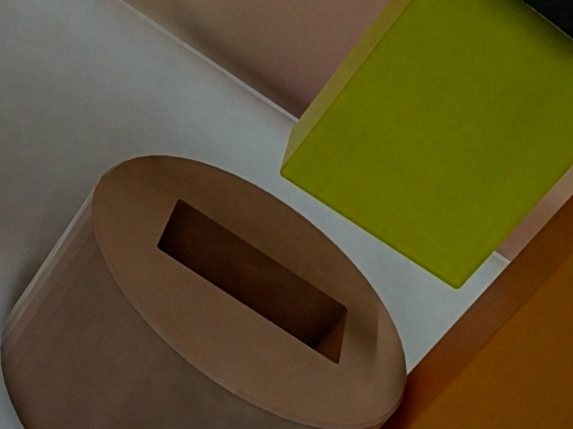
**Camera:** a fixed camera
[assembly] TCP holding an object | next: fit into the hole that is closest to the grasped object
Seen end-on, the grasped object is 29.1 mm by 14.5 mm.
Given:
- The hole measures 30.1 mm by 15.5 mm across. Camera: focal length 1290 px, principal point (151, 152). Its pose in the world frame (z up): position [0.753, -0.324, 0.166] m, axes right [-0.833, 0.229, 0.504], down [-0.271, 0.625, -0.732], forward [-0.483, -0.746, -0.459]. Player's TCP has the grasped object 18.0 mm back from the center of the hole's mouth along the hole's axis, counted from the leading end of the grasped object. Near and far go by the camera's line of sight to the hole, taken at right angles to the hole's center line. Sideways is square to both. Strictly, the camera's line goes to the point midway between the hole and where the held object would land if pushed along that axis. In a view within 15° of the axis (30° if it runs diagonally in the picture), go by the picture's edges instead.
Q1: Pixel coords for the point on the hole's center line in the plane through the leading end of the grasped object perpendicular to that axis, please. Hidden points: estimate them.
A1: (327, 188)

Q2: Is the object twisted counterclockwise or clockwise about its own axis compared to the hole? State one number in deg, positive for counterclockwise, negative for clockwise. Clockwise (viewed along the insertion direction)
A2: +1

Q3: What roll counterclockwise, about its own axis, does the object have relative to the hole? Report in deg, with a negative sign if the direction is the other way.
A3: +1

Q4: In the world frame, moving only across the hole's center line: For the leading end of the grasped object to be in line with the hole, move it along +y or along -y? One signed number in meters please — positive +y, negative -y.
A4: -0.0016

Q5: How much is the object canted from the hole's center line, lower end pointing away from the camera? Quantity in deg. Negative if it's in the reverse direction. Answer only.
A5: +1

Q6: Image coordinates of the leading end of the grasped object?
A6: (371, 209)

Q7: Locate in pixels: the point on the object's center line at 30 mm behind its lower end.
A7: (508, 43)

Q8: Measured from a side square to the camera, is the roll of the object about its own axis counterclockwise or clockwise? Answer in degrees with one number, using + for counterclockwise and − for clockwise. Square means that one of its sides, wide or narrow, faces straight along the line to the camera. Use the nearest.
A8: +14

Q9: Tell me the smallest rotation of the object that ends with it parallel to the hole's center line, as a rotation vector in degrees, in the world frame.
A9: [1, 0, 0]

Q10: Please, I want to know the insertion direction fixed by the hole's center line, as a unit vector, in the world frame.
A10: [0.00, 0.00, -1.00]

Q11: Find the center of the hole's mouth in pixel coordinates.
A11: (256, 278)

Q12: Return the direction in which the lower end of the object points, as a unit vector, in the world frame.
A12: [0.00, -0.01, -1.00]

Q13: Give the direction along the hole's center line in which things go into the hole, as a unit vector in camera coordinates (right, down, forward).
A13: [-0.50, 0.73, 0.46]

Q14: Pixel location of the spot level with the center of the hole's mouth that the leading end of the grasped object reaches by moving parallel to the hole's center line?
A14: (298, 297)

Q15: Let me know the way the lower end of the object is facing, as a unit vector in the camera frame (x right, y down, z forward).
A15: [-0.50, 0.73, 0.47]

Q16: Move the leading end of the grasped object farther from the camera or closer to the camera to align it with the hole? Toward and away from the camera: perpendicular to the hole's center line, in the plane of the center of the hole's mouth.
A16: Closer

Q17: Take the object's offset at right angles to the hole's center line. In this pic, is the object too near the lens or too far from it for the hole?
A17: Too far
